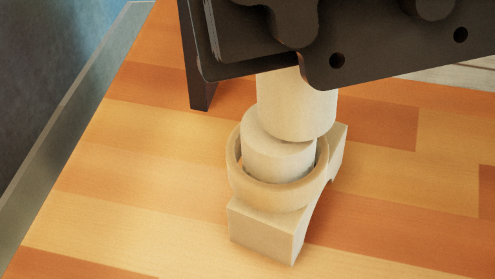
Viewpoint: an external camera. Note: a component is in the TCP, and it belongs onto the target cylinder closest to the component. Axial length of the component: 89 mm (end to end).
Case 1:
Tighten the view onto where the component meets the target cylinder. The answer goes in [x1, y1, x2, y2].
[210, 0, 400, 190]
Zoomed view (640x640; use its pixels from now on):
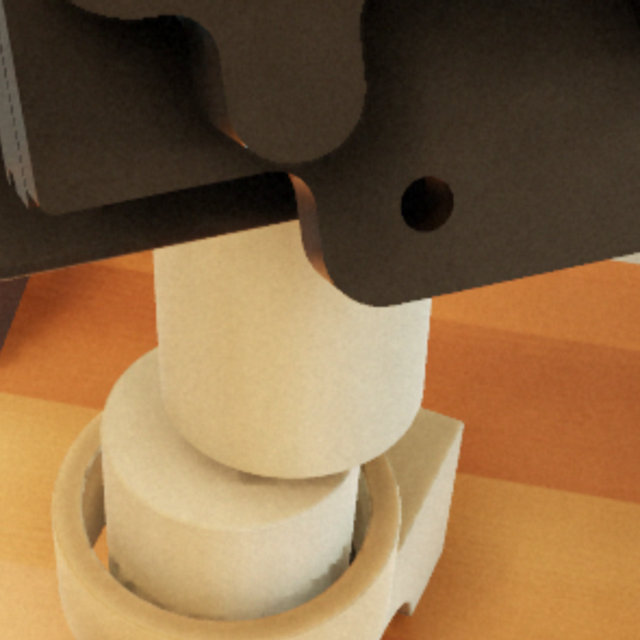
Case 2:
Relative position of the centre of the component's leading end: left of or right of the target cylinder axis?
right
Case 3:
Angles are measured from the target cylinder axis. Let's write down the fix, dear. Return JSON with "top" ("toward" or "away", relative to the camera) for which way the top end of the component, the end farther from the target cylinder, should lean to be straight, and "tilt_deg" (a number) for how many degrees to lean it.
{"top": "toward", "tilt_deg": 4}
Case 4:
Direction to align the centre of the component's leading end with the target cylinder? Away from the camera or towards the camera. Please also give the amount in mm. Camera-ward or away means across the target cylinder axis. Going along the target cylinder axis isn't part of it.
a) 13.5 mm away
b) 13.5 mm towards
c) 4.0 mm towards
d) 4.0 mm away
c
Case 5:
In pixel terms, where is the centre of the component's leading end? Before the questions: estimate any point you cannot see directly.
(291, 383)
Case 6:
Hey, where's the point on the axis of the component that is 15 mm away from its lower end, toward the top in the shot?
(292, 280)
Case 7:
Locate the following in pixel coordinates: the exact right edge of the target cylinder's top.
(364, 428)
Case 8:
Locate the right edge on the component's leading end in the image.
(423, 385)
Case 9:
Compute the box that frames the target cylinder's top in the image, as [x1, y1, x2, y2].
[100, 326, 363, 528]
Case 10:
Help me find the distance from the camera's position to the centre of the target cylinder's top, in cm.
20.9 cm
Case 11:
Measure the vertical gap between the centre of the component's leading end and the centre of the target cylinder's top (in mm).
2.4
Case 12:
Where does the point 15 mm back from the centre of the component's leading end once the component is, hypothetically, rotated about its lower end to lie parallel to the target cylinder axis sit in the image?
(296, 287)
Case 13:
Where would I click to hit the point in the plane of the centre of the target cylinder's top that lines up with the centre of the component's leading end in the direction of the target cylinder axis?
(290, 397)
